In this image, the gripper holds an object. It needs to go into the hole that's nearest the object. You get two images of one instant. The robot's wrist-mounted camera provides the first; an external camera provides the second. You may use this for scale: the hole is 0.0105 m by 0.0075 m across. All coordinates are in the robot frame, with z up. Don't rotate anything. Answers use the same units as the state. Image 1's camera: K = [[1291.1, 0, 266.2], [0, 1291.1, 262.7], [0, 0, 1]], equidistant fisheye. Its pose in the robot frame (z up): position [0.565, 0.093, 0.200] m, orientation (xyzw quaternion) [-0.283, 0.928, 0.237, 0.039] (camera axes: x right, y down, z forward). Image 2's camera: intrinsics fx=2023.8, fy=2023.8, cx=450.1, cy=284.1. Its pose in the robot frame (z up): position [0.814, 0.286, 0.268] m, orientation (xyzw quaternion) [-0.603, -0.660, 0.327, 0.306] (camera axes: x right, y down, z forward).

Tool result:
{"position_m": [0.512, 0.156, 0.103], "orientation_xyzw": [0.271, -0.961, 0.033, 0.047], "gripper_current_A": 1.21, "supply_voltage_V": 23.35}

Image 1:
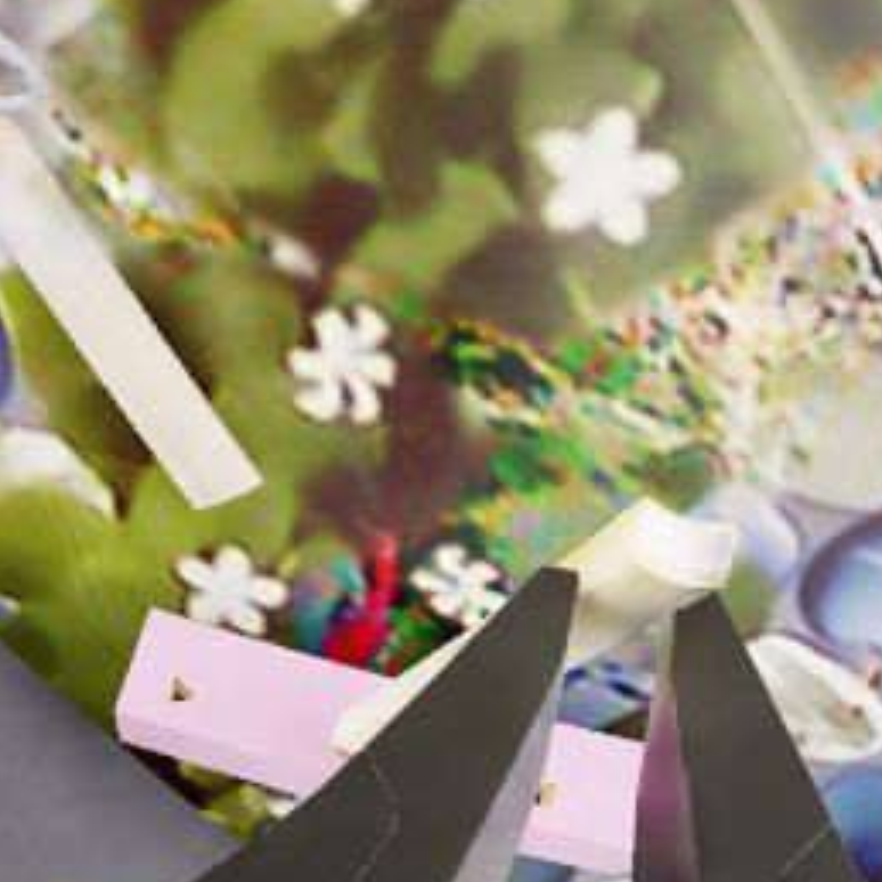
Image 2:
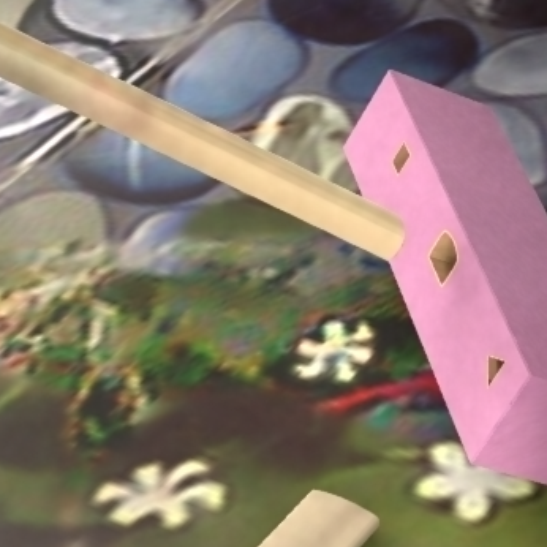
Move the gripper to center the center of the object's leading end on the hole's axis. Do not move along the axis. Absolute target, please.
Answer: [0.511, 0.155, 0.102]
